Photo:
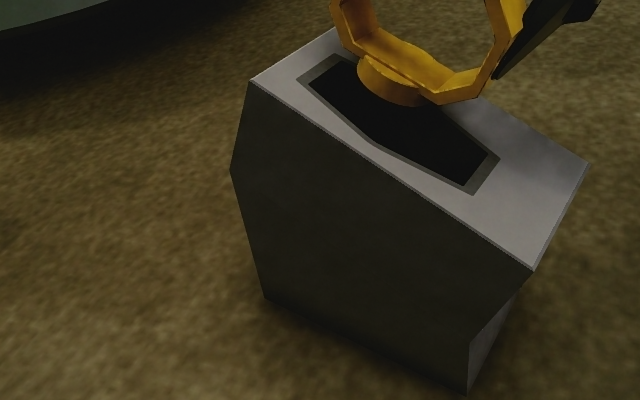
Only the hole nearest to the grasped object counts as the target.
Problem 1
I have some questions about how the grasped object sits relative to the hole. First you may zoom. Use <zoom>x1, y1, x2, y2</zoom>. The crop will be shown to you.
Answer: <zoom>230, 0, 540, 310</zoom>
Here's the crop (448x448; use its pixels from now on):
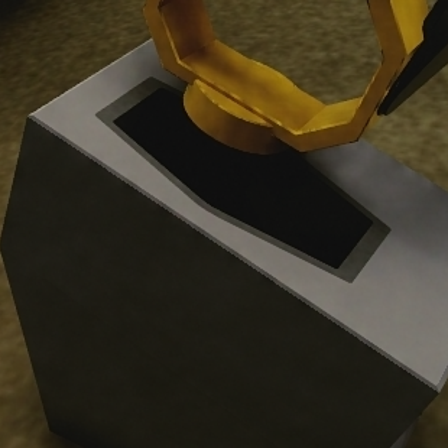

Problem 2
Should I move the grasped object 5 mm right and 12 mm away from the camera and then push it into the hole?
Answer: Not yet. That move goes the wrong way. Tilt the grasped object's rear end 4.2 degrees towards the camera, pivoting on its leading end. Shift the grasped object 5 mm right and 12 mm towards the camera. Then push it straight in.
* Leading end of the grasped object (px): (238, 117)
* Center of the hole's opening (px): (243, 172)
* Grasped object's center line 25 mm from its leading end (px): (289, 6)
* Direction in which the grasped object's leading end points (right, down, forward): [-0.29, 0.69, 0.67]
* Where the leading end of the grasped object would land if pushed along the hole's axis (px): (233, 130)
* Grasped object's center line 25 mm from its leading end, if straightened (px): (286, 9)
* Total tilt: 4.2 degrees
